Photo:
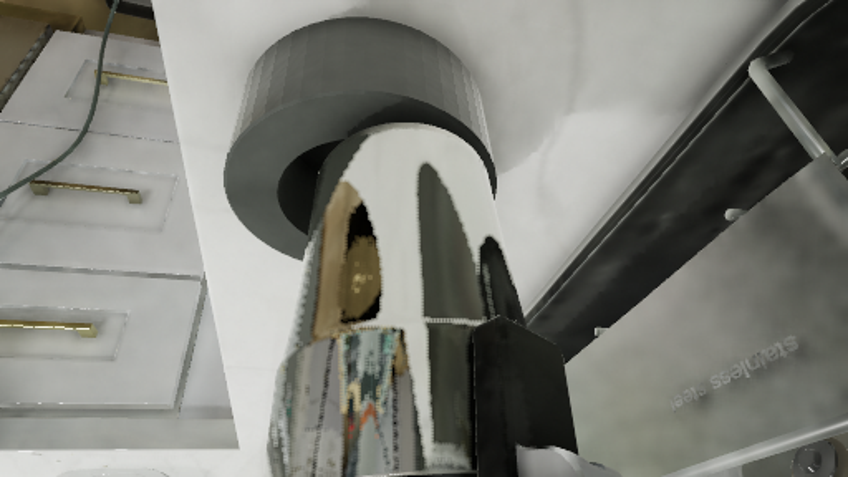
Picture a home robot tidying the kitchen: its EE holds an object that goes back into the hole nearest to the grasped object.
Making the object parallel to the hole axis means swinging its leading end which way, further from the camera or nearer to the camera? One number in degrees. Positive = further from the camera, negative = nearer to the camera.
1
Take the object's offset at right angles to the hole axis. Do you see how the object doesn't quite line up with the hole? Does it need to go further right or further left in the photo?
It needs to go further left.
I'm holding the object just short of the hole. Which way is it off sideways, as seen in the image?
Right.
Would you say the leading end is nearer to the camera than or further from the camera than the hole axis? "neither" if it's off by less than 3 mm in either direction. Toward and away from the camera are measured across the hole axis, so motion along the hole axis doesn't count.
Nearer
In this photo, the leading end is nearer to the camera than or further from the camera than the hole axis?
Nearer
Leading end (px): (402, 178)
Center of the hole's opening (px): (364, 201)
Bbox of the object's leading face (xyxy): [324, 119, 480, 224]
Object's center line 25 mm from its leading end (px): (405, 238)
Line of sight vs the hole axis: 50°
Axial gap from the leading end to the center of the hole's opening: 0.3 cm
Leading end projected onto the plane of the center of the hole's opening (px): (402, 172)
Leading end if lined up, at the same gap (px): (364, 207)
